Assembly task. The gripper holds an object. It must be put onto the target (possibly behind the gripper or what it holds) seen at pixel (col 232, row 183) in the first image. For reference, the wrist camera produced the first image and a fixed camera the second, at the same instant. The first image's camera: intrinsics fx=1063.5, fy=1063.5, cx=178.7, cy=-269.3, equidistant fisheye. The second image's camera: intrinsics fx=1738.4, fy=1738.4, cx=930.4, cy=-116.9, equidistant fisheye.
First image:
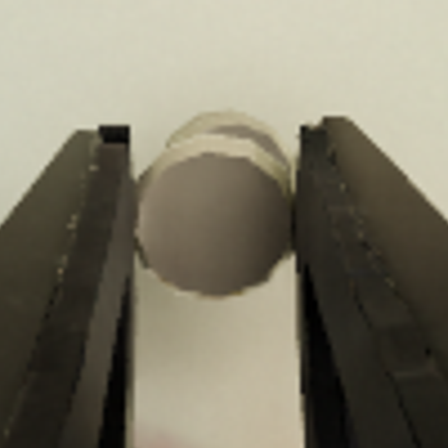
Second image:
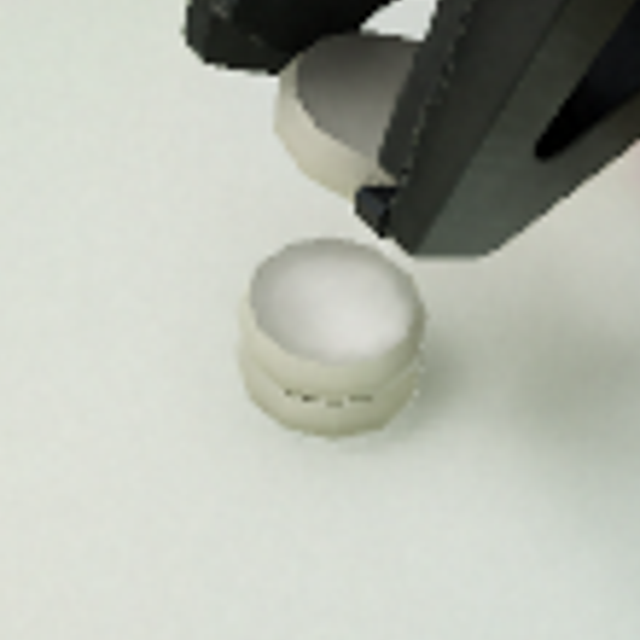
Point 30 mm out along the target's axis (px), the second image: (348, 22)
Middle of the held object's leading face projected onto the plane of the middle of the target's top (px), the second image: (364, 326)
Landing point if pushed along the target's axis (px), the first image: (198, 186)

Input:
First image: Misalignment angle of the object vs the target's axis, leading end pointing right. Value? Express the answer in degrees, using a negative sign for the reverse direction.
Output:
4
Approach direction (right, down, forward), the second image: [-0.26, 0.81, 0.52]
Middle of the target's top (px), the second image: (332, 299)
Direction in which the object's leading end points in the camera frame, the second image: [-0.37, 0.81, 0.46]
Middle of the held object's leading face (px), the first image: (213, 213)
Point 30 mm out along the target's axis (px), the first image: (266, 223)

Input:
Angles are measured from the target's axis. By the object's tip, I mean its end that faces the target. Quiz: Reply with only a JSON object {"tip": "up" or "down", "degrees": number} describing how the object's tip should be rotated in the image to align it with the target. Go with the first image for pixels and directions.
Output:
{"tip": "down", "degrees": 7}

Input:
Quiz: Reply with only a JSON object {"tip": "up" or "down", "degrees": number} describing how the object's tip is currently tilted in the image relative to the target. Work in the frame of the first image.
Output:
{"tip": "up", "degrees": 7}
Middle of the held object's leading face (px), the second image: (377, 139)

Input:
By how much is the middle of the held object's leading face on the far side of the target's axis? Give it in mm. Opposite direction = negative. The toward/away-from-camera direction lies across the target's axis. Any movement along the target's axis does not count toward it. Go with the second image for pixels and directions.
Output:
-2.8
